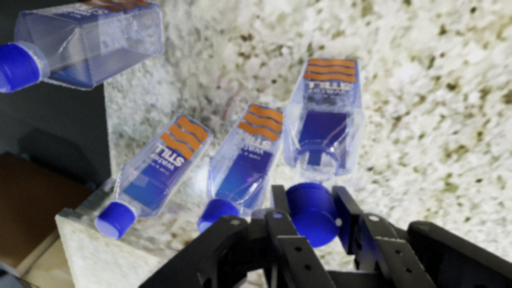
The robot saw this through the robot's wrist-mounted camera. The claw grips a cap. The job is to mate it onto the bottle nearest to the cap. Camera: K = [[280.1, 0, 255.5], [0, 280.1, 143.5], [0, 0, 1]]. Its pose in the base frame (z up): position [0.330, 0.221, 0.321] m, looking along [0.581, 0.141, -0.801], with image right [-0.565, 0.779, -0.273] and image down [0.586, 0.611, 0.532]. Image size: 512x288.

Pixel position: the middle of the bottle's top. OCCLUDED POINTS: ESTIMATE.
(312, 184)

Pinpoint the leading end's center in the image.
(306, 202)

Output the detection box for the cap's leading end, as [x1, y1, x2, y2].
[280, 182, 332, 221]

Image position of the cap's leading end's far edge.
(303, 221)

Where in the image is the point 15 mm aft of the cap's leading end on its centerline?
(309, 221)

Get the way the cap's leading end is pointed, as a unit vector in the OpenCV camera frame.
[0.02, -0.52, 0.86]

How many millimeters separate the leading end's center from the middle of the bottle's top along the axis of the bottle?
12.9 mm

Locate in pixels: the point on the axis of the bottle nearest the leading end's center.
(310, 198)

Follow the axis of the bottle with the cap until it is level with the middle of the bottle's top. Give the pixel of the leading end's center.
(308, 188)

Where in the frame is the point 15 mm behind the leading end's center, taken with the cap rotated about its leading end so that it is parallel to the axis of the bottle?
(302, 221)

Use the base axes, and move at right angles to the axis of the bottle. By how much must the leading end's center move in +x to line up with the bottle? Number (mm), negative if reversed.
-4.4

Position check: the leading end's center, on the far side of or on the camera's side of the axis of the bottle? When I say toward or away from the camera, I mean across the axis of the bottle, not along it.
far side

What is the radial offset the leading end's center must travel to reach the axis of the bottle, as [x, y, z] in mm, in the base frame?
[-4.4, -0.6, 0.0]

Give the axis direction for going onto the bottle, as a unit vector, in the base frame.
[0.00, 0.00, -1.00]

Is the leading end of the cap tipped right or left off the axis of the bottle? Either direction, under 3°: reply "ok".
left

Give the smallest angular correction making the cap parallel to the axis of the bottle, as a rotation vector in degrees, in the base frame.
[10, 11, 0]

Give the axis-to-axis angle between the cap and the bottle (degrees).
15
